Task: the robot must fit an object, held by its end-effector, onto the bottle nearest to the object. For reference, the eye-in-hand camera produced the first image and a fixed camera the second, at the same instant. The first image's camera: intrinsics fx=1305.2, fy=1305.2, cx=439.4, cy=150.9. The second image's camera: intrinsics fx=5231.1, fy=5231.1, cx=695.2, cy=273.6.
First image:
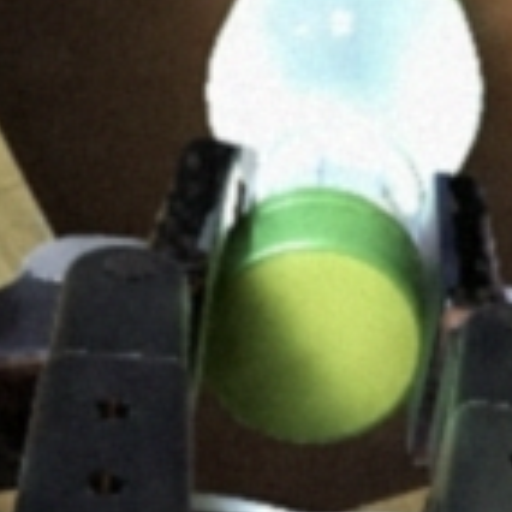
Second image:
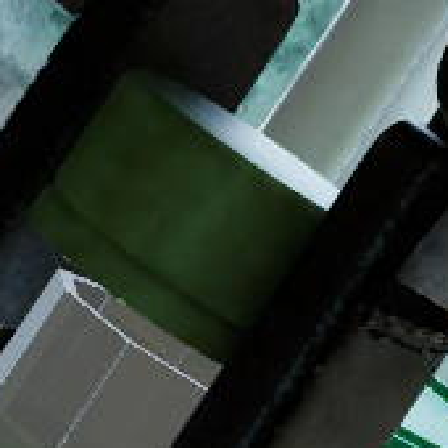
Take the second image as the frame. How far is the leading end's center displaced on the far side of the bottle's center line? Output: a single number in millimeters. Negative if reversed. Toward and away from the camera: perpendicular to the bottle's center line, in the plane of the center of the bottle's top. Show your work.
The second image: leading end at (158, 302), bottle at (162, 341)
The first image: leading end at (317, 285), bottle at (331, 264)
Let g be the gap along the axis, d the offset away from the second image's camera, and s the offset to the right in the second image
s ≈ -2.1 mm
In the second image it looks 2.7 mm out along the axis: 0.99 g + 0.15 d = 2.7
In the first image it looks 2.7 mm out along the axis: 0.44 g - 0.81 d - 0.37 s = 2.7
Solving: g = 2.9 mm, d = -0.8 mm
So: -0.8
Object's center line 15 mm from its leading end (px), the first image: (312, 343)
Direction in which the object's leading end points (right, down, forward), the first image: [-0.05, -0.35, 0.93]
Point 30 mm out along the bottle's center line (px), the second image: (353, 57)
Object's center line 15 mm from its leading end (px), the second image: (256, 160)
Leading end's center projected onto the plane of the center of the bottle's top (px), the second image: (140, 329)
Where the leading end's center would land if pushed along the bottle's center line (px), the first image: (318, 275)
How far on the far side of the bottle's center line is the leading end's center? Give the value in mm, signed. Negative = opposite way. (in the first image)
1.7
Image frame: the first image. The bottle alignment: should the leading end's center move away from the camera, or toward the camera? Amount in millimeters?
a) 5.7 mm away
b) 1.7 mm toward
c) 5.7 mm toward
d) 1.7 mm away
b
